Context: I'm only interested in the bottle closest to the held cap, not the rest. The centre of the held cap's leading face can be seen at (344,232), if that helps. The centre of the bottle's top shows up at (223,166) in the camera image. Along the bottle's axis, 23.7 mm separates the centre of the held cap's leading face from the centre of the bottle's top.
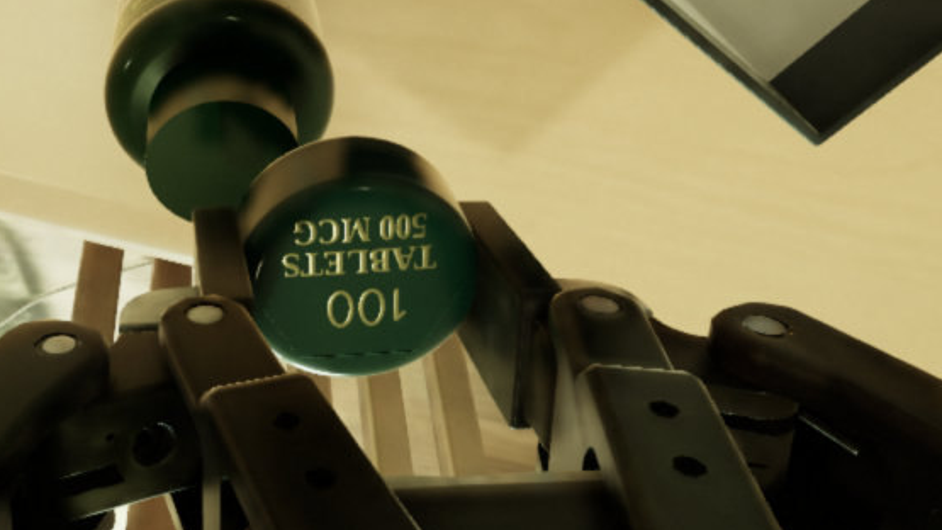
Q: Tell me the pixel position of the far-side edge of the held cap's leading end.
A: (353,321)
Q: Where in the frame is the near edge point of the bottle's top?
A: (212,100)
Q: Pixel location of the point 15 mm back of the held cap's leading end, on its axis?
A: (358,287)
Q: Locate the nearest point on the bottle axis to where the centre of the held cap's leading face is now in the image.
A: (227,247)
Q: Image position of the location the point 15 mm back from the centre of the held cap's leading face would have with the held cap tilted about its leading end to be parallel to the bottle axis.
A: (357,293)
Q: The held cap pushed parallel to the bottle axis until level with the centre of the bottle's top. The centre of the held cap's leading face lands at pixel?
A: (328,153)
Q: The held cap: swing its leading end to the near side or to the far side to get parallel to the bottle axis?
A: Near side
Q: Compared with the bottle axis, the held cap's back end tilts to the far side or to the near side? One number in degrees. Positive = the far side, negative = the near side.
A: -5
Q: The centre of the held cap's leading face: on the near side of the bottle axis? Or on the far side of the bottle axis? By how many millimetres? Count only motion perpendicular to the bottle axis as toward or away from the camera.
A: 0 mm
